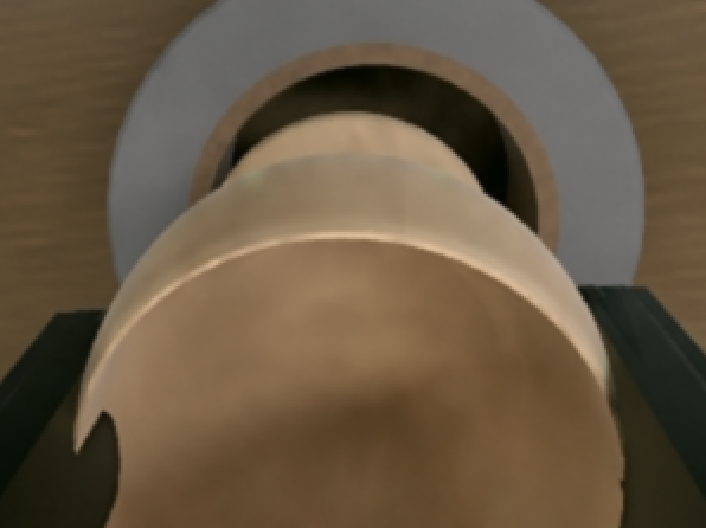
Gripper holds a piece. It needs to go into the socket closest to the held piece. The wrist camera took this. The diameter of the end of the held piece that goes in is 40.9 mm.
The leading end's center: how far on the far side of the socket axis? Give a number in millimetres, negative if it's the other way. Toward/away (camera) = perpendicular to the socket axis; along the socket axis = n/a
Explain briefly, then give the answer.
Leading end at [350, 251], socket at [371, 228]
Gap along the axis ≈ 0.9 mm
Pushed straight in, it lands at [350, 249]
Its miss has a component of 20.5 px away from the camera
Scale that way ≈ 6.63 px/mm
Offset = 20.5 / 6.63 = 3.1 mm
Answer: 3.1
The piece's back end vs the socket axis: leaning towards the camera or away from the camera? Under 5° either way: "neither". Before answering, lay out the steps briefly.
Leading end at [350, 251]
50 mm back along its center line: [345, 443]
If it were straight, that would be at [349, 444]
The difference has a component of 0.9 px towards the camera
At about 10.0 px/mm, that's 0.9 / 10.0 = 0.1 mm
Its back end leans asin(0.1 / 50) = 0° that way
Answer: neither
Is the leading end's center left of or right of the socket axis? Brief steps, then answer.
Leading end at [350, 251], socket at [371, 228]
Gap along the axis ≈ 0.9 mm
Pushed straight in, it lands at [350, 249]
Its miss has a component of 21.5 px left
Scale that way ≈ 7.02 px/mm
Offset = 21.5 / 7.02 = 3.1 mm
Answer: left
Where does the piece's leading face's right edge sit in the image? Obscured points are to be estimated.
[495, 249]
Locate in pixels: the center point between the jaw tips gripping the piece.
[347, 374]
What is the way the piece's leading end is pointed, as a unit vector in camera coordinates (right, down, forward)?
[0.06, -0.27, 0.96]
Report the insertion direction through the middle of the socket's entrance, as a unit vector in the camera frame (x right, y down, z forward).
[0.06, -0.27, 0.96]
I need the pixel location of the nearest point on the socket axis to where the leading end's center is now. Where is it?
[371, 230]
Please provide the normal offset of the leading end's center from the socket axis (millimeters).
4.4 mm
